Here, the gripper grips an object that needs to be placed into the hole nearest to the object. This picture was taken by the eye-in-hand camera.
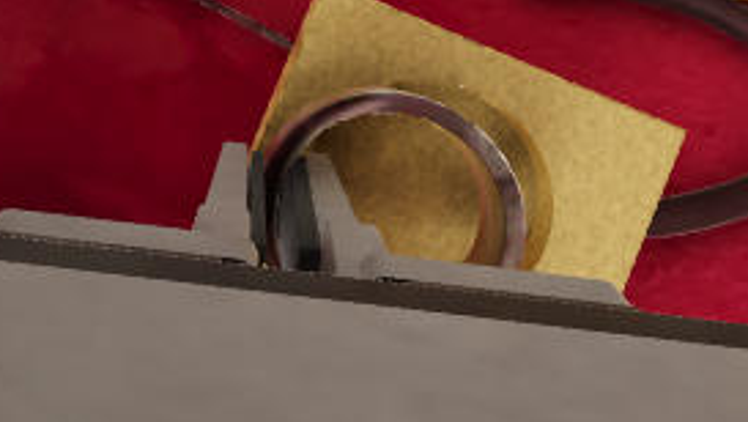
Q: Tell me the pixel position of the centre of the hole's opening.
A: (429,199)
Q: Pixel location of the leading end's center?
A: (377,203)
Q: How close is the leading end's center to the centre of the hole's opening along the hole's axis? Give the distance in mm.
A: Unclear from nearly end-on: probably 0 to 17 mm. A look from the side would help.
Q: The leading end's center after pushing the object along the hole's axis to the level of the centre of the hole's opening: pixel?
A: (375,200)
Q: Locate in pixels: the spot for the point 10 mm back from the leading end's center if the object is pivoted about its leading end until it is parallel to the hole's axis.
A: (385,214)
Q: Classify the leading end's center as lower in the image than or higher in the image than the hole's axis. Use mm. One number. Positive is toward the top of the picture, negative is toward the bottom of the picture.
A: 0
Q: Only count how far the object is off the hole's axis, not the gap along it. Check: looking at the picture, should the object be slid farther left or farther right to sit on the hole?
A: Farther right
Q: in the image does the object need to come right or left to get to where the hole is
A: right
